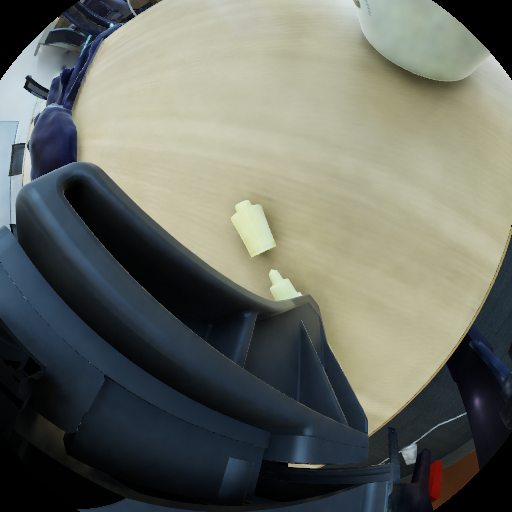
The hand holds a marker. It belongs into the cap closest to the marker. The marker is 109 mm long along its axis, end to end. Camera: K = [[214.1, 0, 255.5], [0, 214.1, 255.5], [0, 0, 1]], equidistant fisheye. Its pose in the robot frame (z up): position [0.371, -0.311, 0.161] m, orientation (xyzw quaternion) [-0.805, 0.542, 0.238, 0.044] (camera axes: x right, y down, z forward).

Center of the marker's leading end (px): (271, 269)
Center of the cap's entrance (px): (264, 251)
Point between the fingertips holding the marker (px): (296, 305)
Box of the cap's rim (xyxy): [253, 246, 274, 256]
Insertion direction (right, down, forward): [-0.42, -0.91, 0.01]
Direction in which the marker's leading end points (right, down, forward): [-0.49, -0.87, 0.03]
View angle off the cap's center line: 89°
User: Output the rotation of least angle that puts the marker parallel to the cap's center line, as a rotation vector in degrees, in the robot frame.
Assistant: [-1, 1, -5]
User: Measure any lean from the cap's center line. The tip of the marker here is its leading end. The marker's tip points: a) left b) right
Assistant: a
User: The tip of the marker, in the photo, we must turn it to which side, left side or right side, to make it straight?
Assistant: right
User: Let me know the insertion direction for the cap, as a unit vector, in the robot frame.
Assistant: [0.68, 0.73, 0.00]
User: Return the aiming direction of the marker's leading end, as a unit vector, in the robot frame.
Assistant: [0.62, 0.78, 0.02]
